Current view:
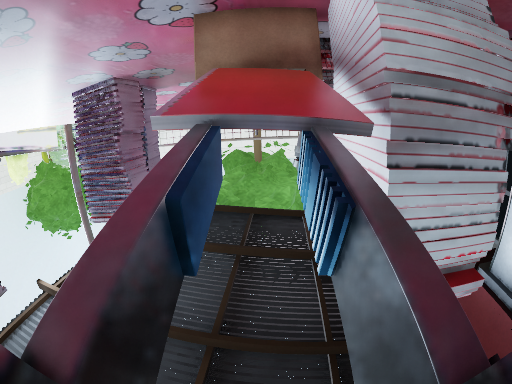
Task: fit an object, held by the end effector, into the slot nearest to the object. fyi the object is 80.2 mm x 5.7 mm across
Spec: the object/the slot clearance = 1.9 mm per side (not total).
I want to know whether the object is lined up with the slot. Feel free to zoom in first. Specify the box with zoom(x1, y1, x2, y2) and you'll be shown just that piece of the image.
zoom(190, 0, 360, 170)
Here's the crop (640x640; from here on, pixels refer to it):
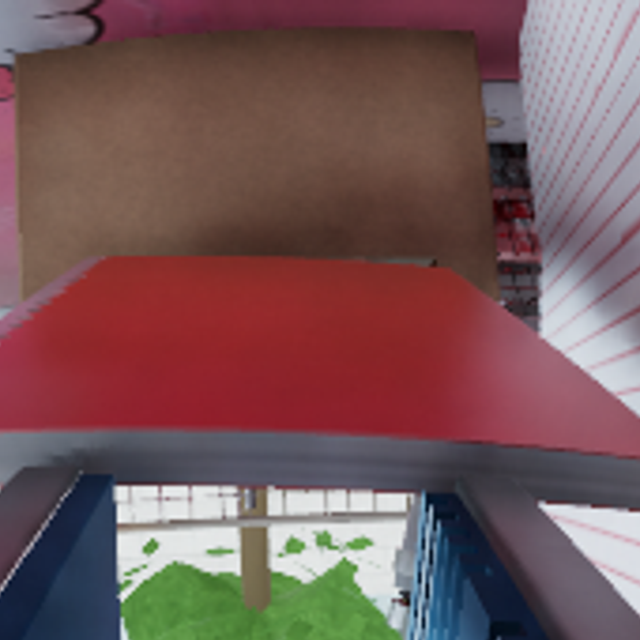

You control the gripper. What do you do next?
Tilt the object's tail end 20° toward the top of the picture, pivoting on its leading end. Twist it 5° counterclockwise, as seen from its tail end. Shift the object 2 mm left. Then slide it straight in.

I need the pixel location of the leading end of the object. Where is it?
(268, 269)

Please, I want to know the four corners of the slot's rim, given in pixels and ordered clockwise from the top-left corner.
(83, 275), (435, 258), (438, 295), (85, 312)

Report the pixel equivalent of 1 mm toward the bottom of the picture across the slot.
4.0

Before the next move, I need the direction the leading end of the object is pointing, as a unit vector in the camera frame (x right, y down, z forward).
[0.01, -0.59, 0.81]

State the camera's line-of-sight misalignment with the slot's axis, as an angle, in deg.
12

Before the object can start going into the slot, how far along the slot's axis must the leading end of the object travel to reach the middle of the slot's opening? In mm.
Hard to tell from nearly end-on: about 6 to 29 mm. A look from the side would help.

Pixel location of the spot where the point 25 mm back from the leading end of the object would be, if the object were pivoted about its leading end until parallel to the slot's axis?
(269, 243)

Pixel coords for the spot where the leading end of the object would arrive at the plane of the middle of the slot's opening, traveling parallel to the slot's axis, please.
(267, 282)
